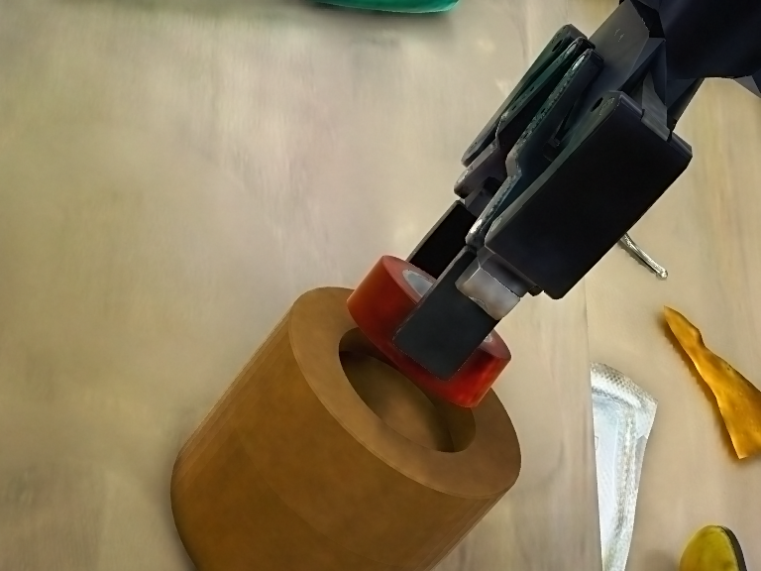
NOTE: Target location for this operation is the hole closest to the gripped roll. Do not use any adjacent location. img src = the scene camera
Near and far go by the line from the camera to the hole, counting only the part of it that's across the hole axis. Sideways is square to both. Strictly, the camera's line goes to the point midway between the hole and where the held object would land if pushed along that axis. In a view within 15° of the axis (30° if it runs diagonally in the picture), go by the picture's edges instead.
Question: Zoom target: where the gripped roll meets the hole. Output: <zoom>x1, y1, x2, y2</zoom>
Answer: <zoom>250, 150, 590, 490</zoom>
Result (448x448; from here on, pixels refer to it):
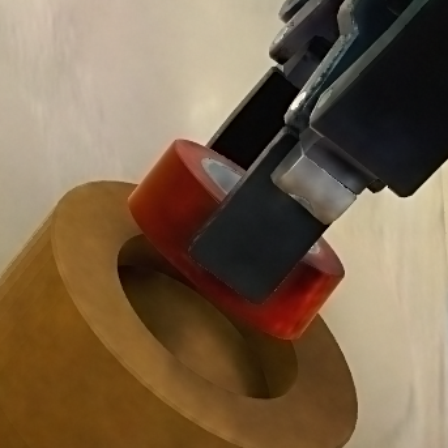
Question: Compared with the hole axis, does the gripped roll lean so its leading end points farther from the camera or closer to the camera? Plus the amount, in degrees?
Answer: Closer, 15 deg
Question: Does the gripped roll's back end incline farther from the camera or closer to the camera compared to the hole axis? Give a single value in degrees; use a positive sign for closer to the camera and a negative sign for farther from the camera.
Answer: -15
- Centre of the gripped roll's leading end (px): (212,267)
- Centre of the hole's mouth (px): (209,313)
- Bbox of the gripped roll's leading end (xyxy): [125, 197, 298, 341]
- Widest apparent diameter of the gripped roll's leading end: 220 px
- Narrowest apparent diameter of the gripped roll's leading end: 48 px
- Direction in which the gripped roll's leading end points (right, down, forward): [-0.62, 0.76, 0.20]
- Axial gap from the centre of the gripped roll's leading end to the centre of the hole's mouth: 10 mm
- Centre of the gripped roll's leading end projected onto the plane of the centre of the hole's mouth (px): (188,296)
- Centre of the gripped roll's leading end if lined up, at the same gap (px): (233,285)
